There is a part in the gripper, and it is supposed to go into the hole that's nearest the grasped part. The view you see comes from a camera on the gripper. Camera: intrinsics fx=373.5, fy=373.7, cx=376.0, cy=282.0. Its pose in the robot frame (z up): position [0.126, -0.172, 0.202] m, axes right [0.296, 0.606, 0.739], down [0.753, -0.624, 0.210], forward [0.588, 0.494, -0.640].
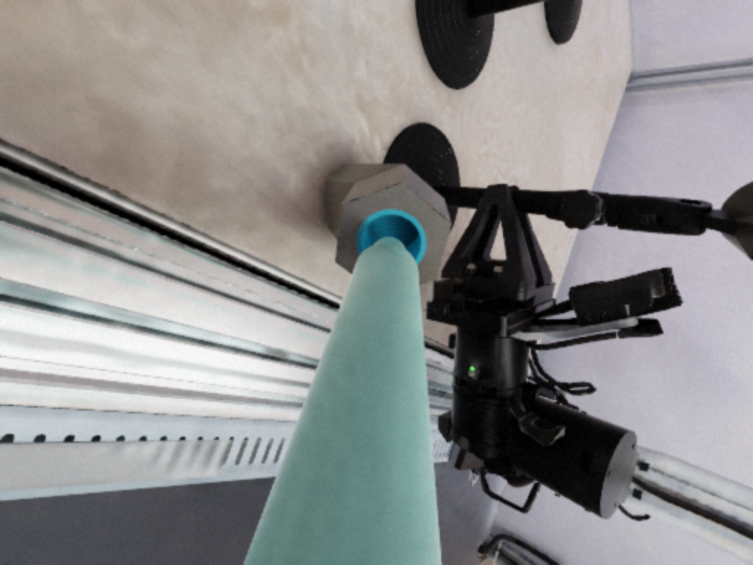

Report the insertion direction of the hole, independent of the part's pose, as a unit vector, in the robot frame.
[0.21, 0.77, -0.60]

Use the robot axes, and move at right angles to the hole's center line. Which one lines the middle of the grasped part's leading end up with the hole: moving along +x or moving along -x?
-x

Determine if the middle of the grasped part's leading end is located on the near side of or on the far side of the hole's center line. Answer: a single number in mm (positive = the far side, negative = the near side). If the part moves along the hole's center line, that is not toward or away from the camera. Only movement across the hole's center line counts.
3.8

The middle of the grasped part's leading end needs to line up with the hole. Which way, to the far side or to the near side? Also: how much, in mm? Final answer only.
Near side, 3.8 mm

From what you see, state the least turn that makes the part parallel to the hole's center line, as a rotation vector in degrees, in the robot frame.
[0, 0, 0]

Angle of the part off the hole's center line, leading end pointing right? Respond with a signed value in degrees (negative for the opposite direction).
0

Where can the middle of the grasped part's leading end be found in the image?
(389, 251)

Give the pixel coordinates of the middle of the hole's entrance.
(391, 243)

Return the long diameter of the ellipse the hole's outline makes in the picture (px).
60 px

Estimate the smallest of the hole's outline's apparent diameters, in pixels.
56 px

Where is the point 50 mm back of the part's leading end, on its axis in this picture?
(382, 296)

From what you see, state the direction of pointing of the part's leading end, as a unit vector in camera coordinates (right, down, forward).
[0.08, -0.44, 0.89]

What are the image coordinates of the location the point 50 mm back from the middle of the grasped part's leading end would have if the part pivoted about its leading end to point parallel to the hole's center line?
(382, 297)

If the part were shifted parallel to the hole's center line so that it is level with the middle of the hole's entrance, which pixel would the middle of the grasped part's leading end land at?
(389, 250)
